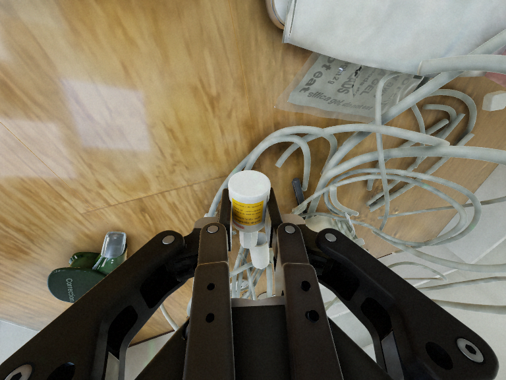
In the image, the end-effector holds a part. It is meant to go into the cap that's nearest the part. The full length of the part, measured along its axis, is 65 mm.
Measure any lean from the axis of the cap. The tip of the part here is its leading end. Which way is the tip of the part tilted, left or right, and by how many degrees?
Left, 6 degrees

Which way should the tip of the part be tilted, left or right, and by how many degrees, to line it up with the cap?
Right, 6 degrees

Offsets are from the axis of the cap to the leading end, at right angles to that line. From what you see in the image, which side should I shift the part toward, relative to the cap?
The right

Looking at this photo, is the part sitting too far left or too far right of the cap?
It's sitting too far left.

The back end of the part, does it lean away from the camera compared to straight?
No

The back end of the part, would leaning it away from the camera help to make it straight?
Yes

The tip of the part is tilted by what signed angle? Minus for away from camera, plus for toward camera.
-16°

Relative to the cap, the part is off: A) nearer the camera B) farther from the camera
A

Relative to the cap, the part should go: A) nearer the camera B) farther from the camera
B
